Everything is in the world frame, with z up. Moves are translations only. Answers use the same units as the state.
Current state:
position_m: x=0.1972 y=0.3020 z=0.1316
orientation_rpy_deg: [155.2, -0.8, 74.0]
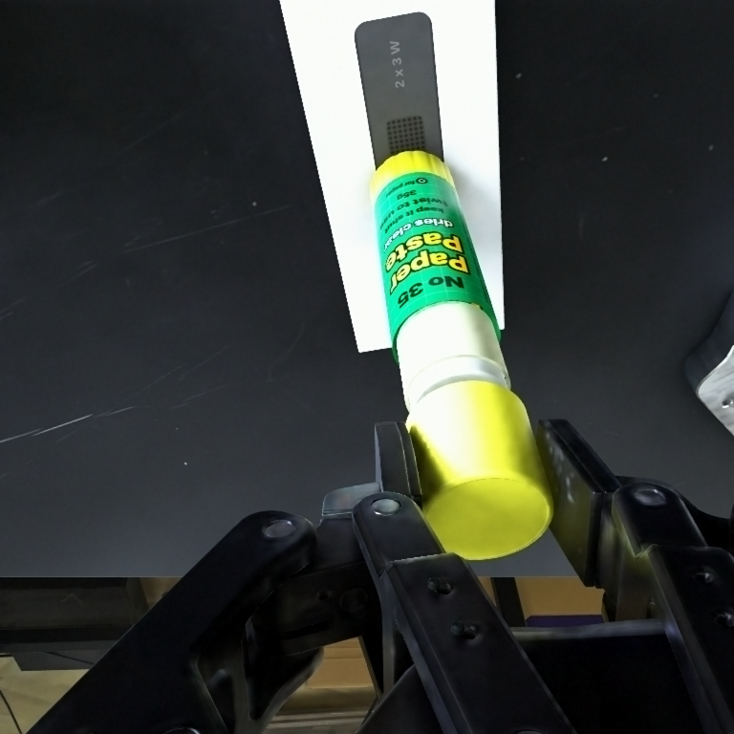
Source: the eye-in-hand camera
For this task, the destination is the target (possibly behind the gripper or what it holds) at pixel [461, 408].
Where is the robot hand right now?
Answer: x=0.1972 y=0.3020 z=0.1316
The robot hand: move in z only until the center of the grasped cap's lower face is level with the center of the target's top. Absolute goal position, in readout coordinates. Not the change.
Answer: x=0.1972 y=0.3020 z=0.1279
